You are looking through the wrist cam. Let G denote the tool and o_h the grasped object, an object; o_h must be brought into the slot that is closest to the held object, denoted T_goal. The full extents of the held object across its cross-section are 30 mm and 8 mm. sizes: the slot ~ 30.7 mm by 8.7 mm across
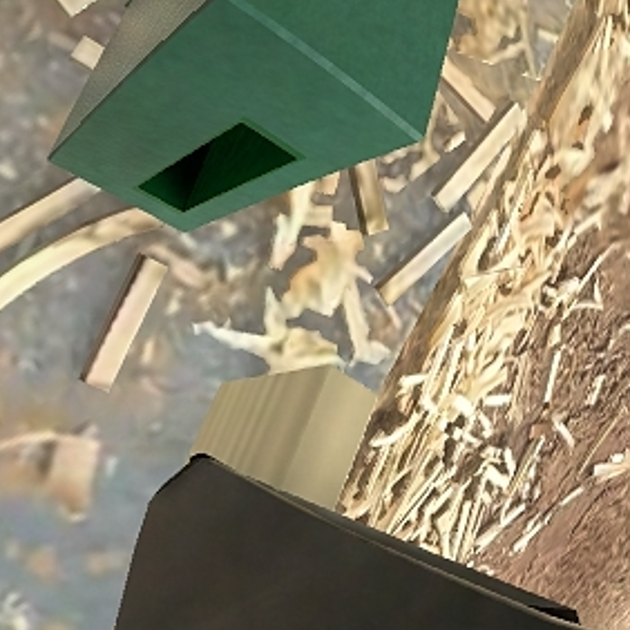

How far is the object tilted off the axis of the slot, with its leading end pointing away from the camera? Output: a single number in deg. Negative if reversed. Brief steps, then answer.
Leading end at (290, 387)
10 mm back along its center line: (262, 454)
If it were straight, that would be at (268, 457)
The difference has a component of 0.8 px nearer to the camera
At about 1.14 px/mm, that's 0.8 / 1.14 = 0.7 mm
Its tail end leans asin(0.7 / 10) = 4° that way, so its leading end points further from the camera
Final answer: 4
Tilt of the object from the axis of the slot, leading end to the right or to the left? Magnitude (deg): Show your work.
Leading end at (290, 387)
10 mm back along its center line: (262, 454)
If it were straight, that would be at (268, 457)
The difference has a component of 7.2 px to the left
At about 7.51 px/mm, that's 7.2 / 7.51 = 1.0 mm
Its tail end leans asin(1.0 / 10) = 6° that way, so its leading end points to the right
Final answer: right, 6°
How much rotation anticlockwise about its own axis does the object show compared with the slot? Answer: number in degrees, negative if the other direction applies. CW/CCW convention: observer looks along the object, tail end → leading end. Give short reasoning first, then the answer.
Across its leading end, its midline runs from (267, 373) to (313, 401)
Matched to the slot, that would run from (269, 373) to (311, 401)
So it's rolled about 6° anticlockwise
Final answer: 6
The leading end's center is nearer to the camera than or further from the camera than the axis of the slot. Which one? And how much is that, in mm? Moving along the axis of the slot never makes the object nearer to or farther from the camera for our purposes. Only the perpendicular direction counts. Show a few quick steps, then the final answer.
Leading end at (290, 387), slot at (207, 173)
Gap along the axis ≈ 23.5 mm
Pushed straight in, it lands at (338, 236)
Its miss has a component of 16.8 px further from the camera
Scale that way ≈ 3.12 px/mm
Offset = 16.8 / 3.12 = 5.4 mm
Final answer: further, 5.4 mm
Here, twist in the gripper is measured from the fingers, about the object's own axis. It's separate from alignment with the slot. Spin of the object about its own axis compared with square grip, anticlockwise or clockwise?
anticlockwise
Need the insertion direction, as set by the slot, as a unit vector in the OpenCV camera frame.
[0.31, -0.94, 0.17]
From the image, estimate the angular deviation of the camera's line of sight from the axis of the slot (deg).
63°
